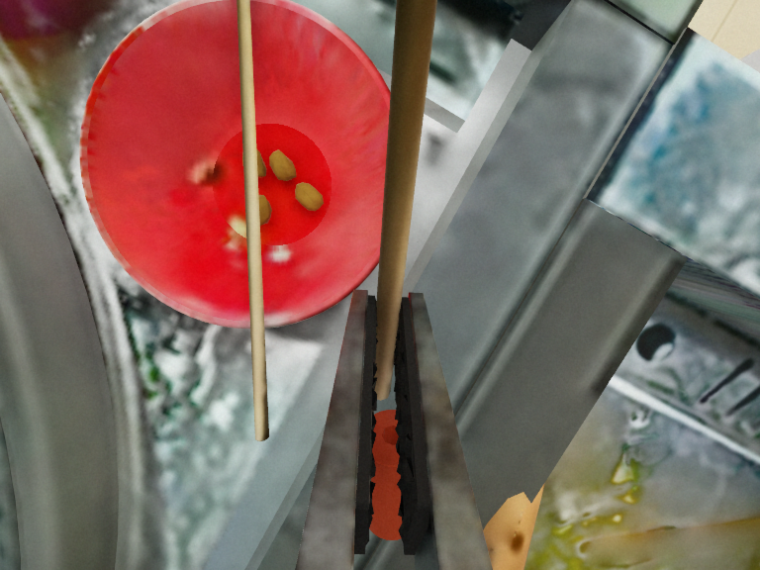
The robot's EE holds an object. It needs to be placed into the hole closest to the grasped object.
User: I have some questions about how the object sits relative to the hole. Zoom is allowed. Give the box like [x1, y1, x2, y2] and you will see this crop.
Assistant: [320, 300, 470, 450]
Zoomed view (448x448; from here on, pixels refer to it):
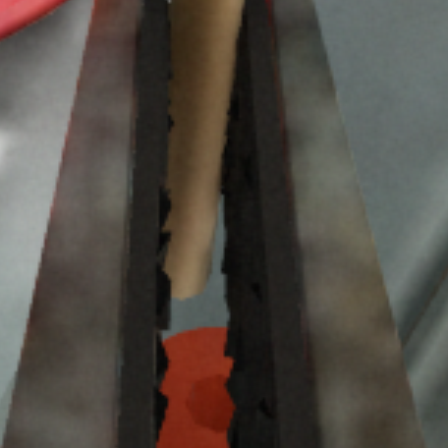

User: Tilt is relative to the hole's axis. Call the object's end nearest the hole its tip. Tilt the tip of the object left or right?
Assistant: Right

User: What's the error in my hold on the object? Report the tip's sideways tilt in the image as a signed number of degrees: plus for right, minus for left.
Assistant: -3°

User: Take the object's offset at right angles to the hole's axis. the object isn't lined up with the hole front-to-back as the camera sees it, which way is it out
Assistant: back, away from the camera

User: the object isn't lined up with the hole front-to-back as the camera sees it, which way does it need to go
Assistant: forward, toward the camera

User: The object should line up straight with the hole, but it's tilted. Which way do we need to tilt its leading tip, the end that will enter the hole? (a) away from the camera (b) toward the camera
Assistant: b

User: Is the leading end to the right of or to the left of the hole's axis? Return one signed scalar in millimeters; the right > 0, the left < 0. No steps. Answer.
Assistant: -4.7
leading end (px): (180, 279)
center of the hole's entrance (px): (219, 402)
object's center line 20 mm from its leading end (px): (191, 164)
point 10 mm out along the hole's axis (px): (221, 339)
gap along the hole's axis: 11.5 mm
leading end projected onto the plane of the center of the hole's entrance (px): (180, 350)
